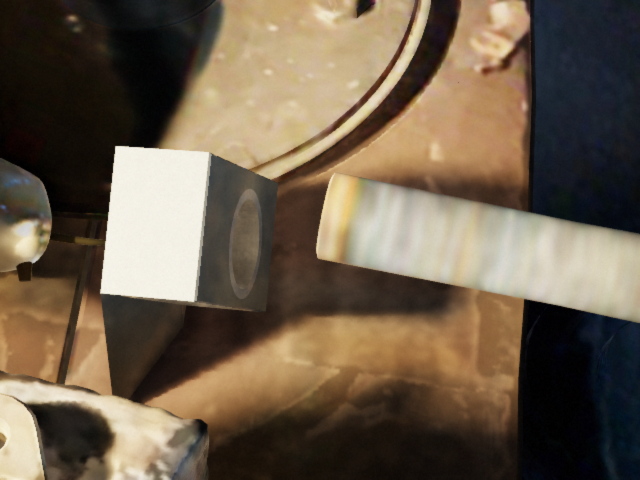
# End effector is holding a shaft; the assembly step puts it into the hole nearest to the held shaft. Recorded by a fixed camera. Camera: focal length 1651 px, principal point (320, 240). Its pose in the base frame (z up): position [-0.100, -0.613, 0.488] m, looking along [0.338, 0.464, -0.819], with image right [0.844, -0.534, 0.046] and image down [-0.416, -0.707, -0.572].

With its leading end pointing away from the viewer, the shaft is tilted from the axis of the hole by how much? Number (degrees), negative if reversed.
-10.4

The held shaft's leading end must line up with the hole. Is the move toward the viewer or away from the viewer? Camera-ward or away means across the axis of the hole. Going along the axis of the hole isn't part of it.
toward

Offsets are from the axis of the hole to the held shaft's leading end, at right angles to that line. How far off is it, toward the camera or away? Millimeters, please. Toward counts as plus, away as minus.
-4.8 mm

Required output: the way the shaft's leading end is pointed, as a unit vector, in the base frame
[-0.72, 0.69, 0.01]

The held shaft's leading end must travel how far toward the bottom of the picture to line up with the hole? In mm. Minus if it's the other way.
11.2

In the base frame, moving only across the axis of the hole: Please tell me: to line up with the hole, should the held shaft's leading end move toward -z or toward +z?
-z

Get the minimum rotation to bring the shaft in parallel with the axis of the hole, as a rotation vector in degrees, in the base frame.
[-9, -9, 0]

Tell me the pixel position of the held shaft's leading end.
(324, 214)

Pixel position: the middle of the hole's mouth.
(246, 243)

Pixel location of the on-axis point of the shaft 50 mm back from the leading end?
(479, 246)

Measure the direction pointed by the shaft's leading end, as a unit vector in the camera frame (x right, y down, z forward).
[-0.98, -0.20, 0.07]

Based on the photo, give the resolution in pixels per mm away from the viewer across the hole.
0.9

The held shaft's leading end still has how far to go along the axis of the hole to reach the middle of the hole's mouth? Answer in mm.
23.6 mm

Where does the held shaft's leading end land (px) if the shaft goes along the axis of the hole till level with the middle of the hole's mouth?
(253, 209)

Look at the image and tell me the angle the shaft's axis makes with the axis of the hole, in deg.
12.5 degrees
